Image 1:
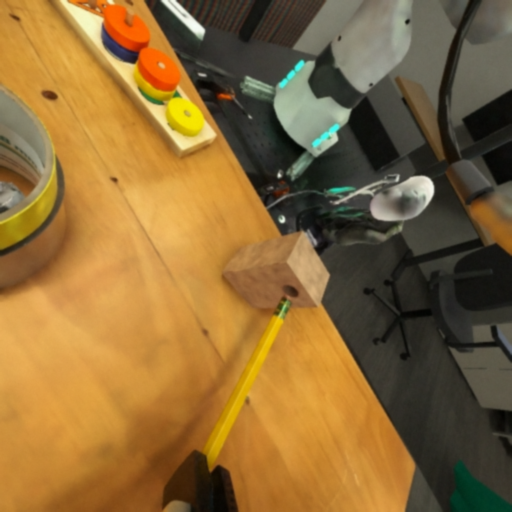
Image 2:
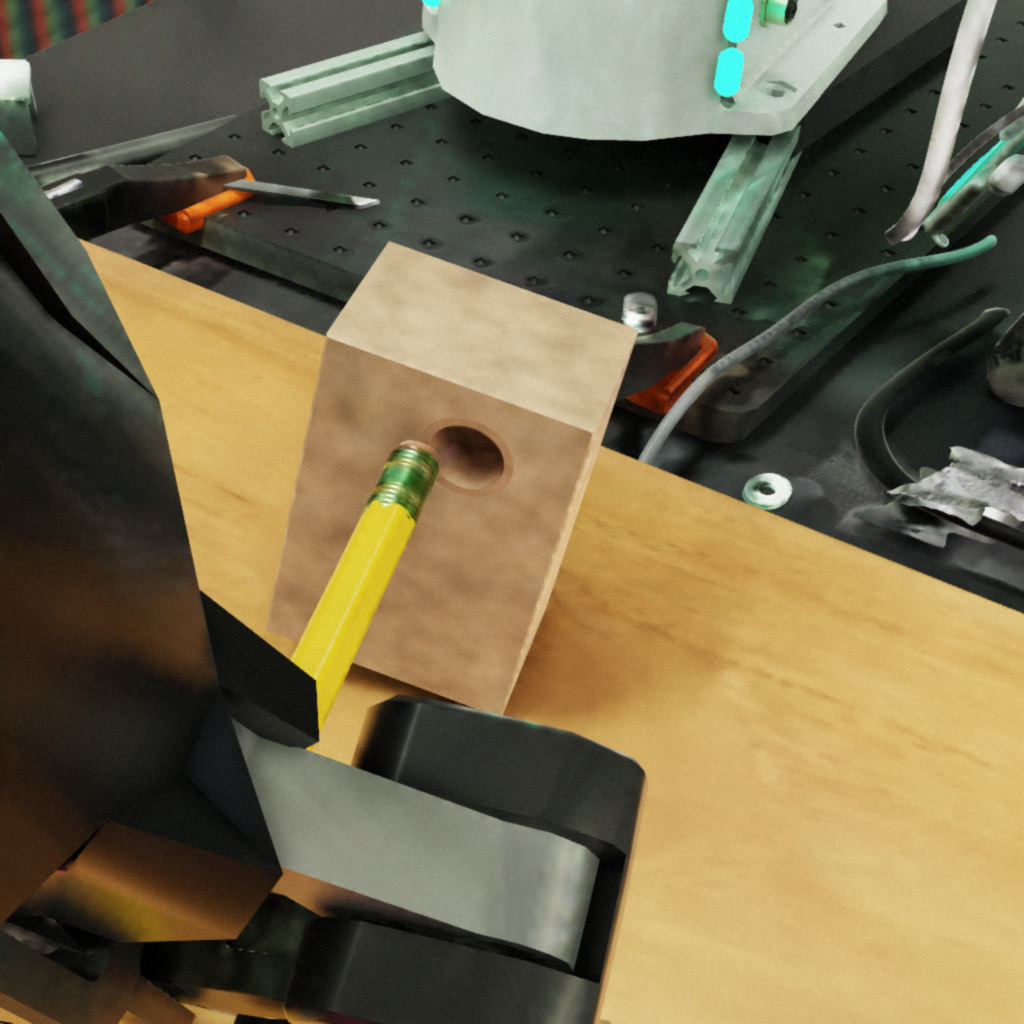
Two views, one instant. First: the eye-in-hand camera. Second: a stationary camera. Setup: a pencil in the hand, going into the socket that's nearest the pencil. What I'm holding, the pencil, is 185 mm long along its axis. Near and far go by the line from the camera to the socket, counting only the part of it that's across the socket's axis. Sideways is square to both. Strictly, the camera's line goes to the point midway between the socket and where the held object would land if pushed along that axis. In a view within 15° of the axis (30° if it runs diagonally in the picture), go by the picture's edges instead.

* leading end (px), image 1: [288, 296]
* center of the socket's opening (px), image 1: [290, 291]
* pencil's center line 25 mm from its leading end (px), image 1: [273, 326]
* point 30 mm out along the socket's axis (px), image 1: [275, 323]
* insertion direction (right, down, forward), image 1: [0.43, -0.67, 0.61]
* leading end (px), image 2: [421, 450]
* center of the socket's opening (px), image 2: [466, 457]
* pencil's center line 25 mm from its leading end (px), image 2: [376, 546]
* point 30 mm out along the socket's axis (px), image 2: [414, 558]
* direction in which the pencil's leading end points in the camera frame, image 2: [0.26, -0.64, 0.73]
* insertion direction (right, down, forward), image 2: [0.26, -0.57, 0.78]
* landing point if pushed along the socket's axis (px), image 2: [440, 415]
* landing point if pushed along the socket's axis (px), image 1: [293, 285]
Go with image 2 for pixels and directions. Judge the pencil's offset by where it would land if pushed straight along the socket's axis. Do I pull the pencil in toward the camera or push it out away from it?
Push it out away from the camera, 6 mm.
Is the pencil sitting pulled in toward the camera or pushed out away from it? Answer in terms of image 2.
Pulled in toward the camera, 6 mm.
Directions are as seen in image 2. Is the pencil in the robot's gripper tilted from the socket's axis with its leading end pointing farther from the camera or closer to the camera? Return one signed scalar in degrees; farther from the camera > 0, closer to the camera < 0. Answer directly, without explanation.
-4
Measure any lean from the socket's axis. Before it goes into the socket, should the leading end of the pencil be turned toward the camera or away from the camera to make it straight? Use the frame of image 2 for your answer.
away
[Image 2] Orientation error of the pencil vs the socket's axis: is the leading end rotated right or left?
left
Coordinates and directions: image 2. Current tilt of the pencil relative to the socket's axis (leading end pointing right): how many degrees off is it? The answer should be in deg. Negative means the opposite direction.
-2
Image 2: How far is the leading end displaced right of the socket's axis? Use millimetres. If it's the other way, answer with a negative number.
-7
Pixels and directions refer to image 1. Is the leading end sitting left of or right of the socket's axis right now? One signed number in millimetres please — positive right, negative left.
0
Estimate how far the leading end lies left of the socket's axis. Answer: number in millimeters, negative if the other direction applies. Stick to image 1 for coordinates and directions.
0
